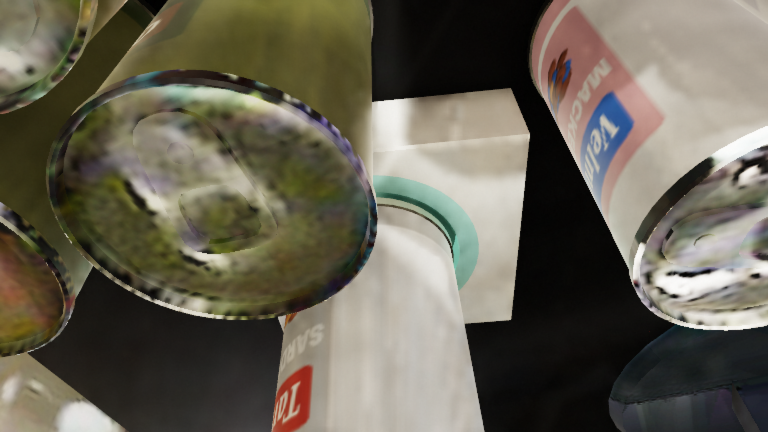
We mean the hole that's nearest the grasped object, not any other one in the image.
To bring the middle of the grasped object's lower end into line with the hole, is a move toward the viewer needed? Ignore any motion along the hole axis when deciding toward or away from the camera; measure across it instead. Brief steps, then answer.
Leading end at [372, 258], hole at [374, 258]
Gap along the axis ≈ 5.4 mm
Pushed straight in, it lands at [372, 247]
Its miss has a component of 11.1 px toward the viewer
Scale that way ≈ 2.04 px/mm
Offset = 11.1 / 2.04 = 5.4 mm
Answer: no
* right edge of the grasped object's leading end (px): [452, 256]
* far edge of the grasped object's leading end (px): [373, 309]
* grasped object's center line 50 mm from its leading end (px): [376, 398]
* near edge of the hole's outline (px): [373, 192]
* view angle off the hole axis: 46 deg
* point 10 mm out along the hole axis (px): [374, 280]
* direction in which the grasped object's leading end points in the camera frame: [-0.04, -0.67, 0.74]
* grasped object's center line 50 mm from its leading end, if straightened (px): [373, 398]
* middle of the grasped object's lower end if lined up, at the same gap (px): [374, 270]
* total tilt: 1 deg
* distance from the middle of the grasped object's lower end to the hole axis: 5.5 mm
